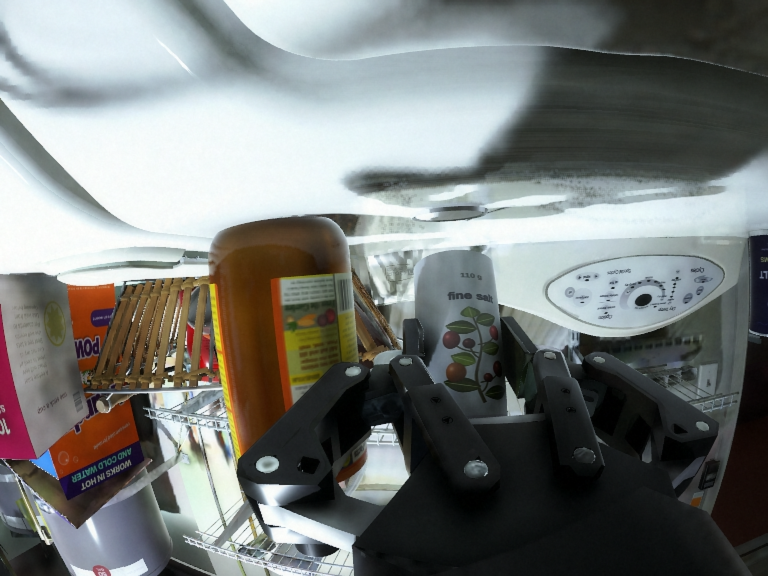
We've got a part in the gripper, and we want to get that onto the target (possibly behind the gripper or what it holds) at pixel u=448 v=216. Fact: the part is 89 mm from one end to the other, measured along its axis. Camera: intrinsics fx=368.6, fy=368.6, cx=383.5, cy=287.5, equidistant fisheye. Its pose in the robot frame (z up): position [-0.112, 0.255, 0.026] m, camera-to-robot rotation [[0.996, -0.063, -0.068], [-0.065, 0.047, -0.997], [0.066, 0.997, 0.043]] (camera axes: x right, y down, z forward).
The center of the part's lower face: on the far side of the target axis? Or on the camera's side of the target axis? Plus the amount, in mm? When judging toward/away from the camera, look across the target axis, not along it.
Unclear from this view: somewhere between 12.0 mm to the camera's side and 3.0 mm to the far side. I'd look again from closer, or from another side.

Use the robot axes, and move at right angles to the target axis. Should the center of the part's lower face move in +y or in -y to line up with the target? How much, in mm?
Can't tell exactly from this view: probably between 9.0 mm -y and 3.0 mm +y. A closer look or another angle would help.

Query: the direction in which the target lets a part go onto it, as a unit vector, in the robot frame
[0.00, 0.00, -1.00]

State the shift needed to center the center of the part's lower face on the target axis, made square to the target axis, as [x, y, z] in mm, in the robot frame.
[-0.4, -0.1, 0.0]

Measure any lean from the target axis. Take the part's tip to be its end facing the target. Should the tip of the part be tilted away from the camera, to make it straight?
No
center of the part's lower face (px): [453, 269]
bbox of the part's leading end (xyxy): [413, 249, 493, 285]
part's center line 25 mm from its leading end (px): [457, 316]
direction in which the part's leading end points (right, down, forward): [0.00, -0.92, 0.40]
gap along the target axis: 27.1 mm
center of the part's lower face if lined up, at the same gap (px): [452, 269]
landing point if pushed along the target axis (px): [449, 216]
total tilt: 26°
